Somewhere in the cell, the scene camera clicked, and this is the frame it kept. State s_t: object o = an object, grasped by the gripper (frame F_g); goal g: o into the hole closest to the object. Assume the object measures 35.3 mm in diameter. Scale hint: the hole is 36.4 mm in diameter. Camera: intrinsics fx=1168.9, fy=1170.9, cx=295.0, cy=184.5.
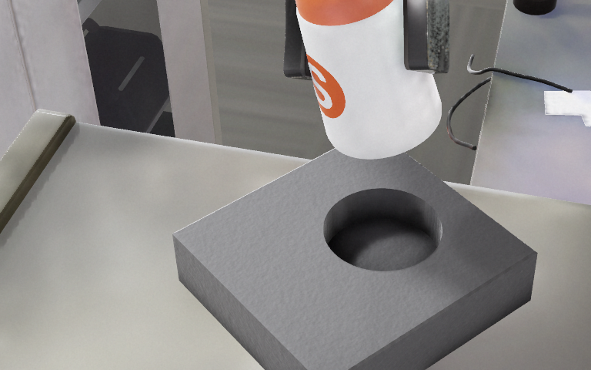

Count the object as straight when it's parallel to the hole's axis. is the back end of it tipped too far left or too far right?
left

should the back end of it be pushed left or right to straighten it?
right

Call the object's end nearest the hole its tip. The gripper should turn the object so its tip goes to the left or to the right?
So the tip goes to the left.

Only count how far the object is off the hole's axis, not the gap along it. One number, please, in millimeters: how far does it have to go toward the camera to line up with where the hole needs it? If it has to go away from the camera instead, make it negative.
+15.2 mm

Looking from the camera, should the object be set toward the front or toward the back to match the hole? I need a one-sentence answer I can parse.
It should be set toward the front.

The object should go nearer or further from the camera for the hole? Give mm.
Nearer, 15.2 mm.
